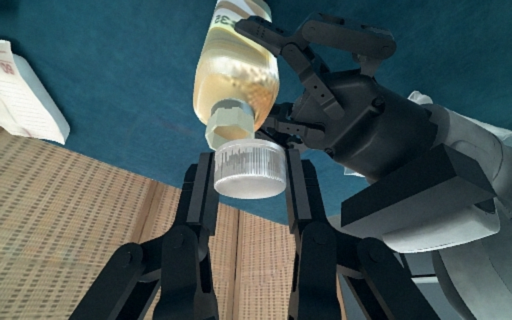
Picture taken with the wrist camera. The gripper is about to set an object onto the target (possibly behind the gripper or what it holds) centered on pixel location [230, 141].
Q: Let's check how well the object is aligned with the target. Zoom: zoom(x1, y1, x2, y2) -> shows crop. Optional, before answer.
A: zoom(170, 70, 330, 230)
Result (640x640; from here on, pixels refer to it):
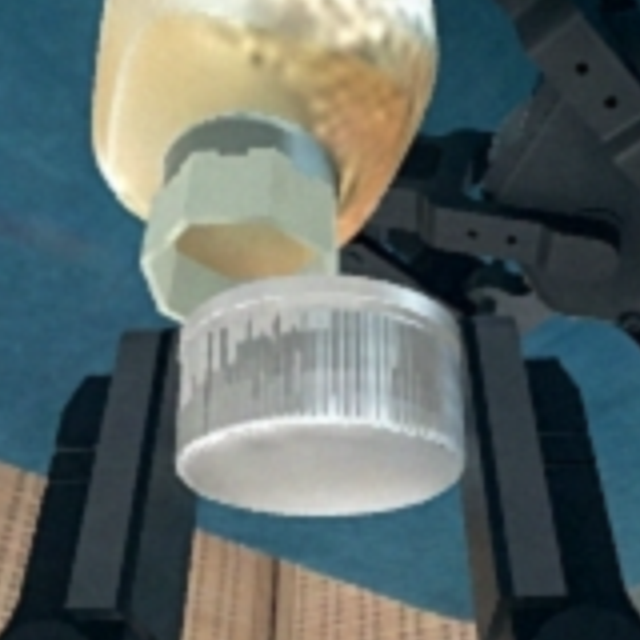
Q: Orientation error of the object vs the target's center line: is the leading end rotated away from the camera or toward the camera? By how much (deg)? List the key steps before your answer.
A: Leading end at x=321, y=348
10 mm back along its center line: x=321, y=418
If it were straight, that would be at x=319, y=413
The difference has a component of 6.2 px away from the camera
At about 4.18 px/mm, that's 6.2 / 4.18 = 1.5 mm
Its back end leans asin(1.5 / 10) = 9° that way, so its leading end points toward the camera
=> Toward, 9°
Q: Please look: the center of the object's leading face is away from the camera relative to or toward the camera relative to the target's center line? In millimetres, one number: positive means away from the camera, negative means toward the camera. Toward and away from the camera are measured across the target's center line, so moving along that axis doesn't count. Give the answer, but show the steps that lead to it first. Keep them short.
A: Leading end at x=321, y=348, target at x=240, y=284
Gap along the axis ≈ 19.0 mm
Pushed straight on, it lands at x=323, y=243
Its miss has a component of 47.3 px toward the camera
Scale that way ≈ 4.47 px/mm
Offset = 47.3 / 4.47 = 10.6 mm
=> -10.6
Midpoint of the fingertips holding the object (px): x=323, y=396
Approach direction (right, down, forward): [0.00, -0.82, 0.58]
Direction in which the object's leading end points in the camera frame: [-0.01, -0.89, 0.45]
